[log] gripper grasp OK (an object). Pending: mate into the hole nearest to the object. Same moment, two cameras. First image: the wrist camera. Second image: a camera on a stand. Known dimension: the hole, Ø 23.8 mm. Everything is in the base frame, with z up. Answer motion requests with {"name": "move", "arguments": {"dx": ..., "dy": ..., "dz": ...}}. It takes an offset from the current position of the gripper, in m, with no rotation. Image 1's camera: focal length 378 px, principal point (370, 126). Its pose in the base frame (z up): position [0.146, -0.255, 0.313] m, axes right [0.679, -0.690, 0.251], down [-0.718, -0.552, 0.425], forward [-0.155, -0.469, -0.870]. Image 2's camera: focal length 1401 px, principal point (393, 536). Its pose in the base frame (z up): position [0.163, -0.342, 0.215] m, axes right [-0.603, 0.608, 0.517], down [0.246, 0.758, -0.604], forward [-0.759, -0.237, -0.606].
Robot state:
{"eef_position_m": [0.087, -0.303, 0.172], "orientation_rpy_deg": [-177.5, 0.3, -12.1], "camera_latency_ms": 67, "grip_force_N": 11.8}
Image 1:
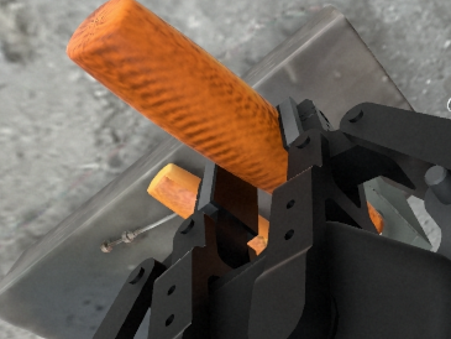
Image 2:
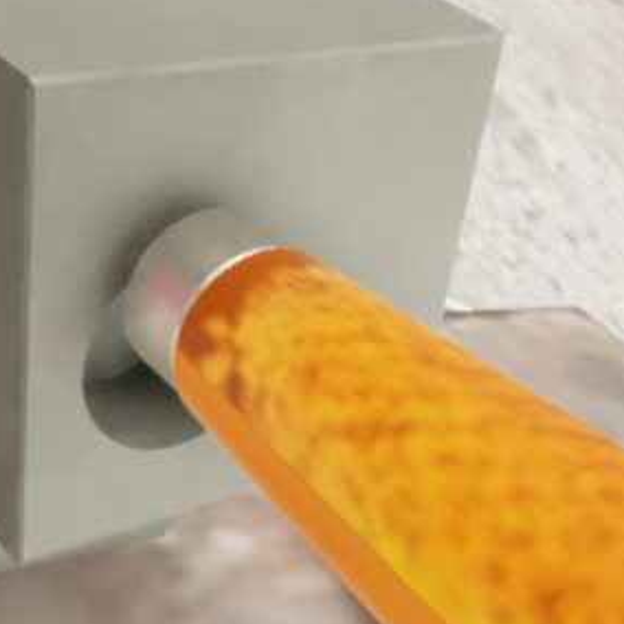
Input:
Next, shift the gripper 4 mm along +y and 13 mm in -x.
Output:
{"name": "move", "arguments": {"dx": -0.013, "dy": 0.004, "dz": 0.000}}
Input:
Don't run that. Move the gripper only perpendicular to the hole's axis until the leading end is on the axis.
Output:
{"name": "move", "arguments": {"dx": -0.003, "dy": 0.004, "dz": -0.009}}
